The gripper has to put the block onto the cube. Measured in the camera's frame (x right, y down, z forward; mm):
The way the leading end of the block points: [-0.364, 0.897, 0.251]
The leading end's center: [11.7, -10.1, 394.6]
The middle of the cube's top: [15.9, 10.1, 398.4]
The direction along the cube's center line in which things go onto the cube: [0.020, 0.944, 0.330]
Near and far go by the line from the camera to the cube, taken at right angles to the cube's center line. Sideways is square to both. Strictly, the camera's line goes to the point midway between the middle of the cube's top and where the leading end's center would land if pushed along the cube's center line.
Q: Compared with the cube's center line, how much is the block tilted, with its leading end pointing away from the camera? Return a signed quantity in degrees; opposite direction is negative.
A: -4
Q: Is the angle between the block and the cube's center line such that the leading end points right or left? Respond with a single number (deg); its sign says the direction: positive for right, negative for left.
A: -22
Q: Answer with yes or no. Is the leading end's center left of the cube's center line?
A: Yes
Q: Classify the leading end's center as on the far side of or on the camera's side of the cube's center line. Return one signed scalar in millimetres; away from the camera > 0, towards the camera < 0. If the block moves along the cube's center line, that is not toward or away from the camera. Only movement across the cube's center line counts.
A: 3
